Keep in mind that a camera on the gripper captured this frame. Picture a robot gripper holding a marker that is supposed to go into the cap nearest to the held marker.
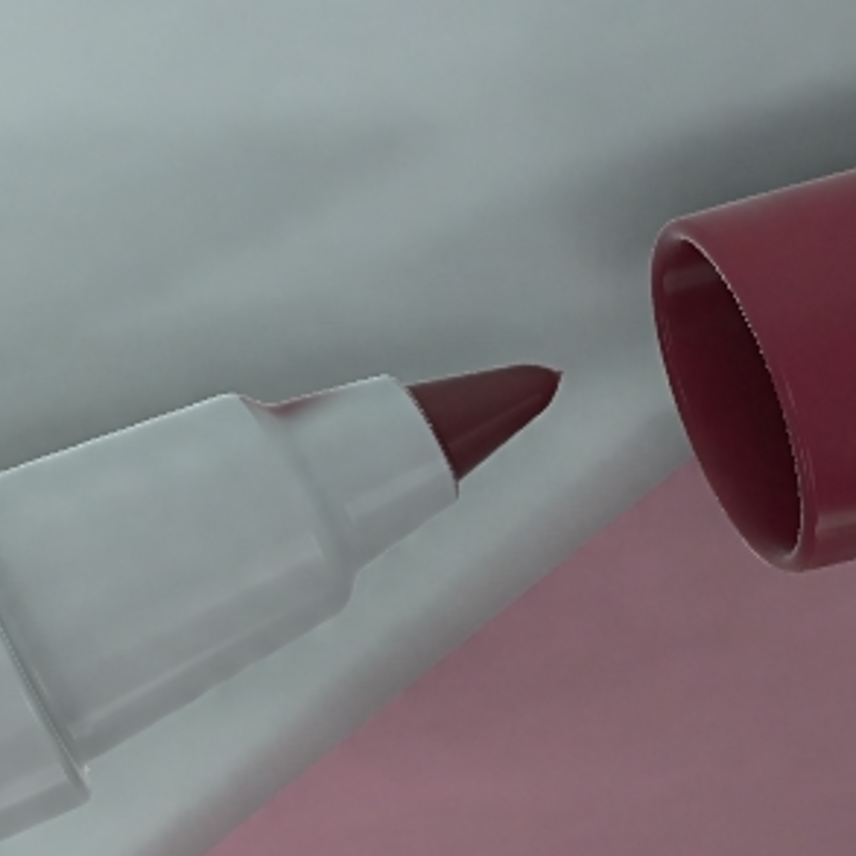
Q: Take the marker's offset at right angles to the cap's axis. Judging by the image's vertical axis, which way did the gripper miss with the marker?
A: Up

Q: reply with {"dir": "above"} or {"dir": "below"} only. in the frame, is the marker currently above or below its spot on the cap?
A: {"dir": "above"}

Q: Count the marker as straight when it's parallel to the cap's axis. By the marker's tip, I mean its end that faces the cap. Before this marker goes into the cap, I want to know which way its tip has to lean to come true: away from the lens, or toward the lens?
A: Toward the lens

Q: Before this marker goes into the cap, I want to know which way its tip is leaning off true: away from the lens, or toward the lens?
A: Away from the lens

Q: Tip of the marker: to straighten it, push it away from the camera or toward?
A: Toward

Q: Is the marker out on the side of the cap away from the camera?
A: No

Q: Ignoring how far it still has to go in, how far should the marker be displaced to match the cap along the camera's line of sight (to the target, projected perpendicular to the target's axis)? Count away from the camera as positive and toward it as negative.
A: +3 mm

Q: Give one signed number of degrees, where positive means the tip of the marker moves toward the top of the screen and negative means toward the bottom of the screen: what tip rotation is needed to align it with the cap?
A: -10

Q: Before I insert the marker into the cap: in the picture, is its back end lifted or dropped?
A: Dropped
